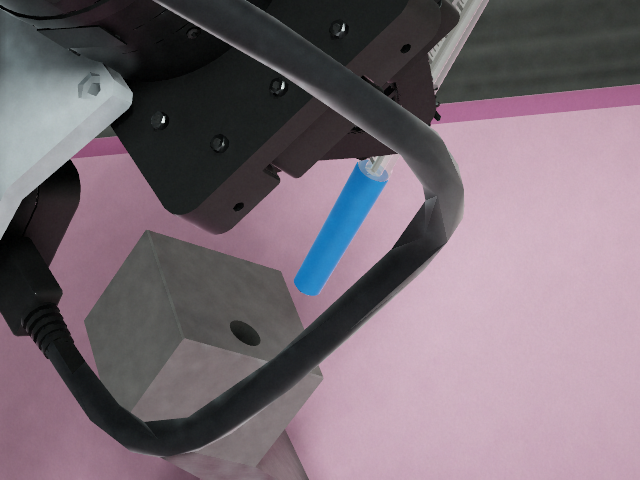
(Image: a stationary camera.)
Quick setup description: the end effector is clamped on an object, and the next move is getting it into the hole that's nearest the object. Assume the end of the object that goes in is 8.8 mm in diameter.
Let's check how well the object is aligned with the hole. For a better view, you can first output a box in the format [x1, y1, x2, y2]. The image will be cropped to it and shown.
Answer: [100, 170, 370, 440]
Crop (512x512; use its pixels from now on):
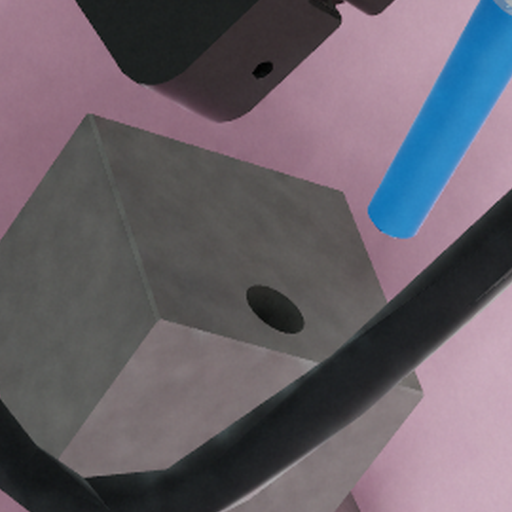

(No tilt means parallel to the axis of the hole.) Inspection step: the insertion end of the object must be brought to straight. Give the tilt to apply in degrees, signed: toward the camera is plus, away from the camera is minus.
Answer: 7°

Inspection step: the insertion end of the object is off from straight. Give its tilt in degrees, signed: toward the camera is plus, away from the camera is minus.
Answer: -7°

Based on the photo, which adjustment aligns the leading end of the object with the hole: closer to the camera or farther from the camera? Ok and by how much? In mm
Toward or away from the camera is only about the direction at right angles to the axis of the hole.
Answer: 2 mm farther

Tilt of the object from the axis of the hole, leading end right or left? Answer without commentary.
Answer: right
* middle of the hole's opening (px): [275, 309]
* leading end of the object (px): [390, 222]
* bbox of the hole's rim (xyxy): [246, 285, 304, 333]
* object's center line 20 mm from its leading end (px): [451, 117]
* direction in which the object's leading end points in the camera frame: [-0.42, 0.73, 0.54]
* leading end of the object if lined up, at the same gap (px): [361, 192]
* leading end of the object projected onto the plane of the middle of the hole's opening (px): [303, 339]
